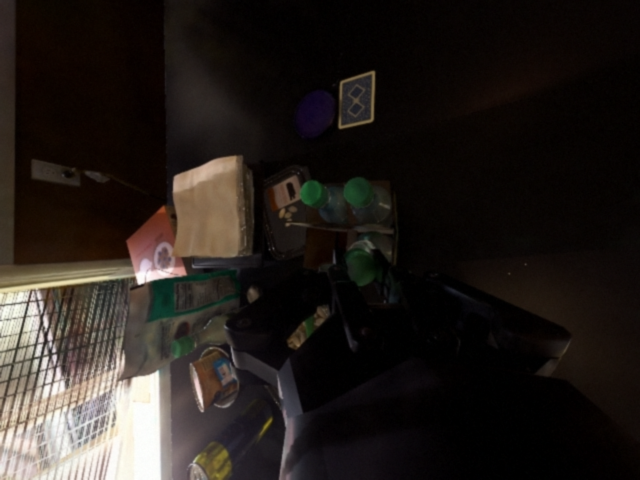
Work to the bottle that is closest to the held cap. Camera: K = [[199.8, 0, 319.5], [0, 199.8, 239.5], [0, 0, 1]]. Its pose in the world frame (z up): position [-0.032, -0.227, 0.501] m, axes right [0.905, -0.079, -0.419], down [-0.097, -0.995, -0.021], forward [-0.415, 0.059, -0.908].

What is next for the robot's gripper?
Tilt the held cap's rear end 23.0° left and 15.7° toward the top of the picture, pivoting on its leading end. Move the held cap 2.4 mm left and 6.6 mm toward the top of the picture. Then guide it straight on.
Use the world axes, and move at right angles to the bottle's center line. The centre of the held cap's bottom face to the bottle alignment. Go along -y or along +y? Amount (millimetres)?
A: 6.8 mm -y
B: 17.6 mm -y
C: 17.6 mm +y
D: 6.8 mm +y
D
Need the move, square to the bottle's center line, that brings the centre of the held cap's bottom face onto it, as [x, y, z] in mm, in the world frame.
[-1.8, 6.8, 0.0]
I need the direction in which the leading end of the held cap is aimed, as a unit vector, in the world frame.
[-0.37, 0.30, -0.88]
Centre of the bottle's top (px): (358, 253)
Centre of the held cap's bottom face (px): (356, 262)
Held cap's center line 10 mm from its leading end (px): (358, 266)
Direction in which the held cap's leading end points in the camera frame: [0.01, -0.25, 0.97]
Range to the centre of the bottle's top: 18.6 cm
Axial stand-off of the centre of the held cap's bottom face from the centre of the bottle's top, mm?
Hard to tell from nearly end-on: probably 8 to 27 mm. A side view would help.
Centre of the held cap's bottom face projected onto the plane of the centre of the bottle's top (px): (361, 260)
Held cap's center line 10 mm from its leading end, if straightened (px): (353, 263)
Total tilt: 28.4°
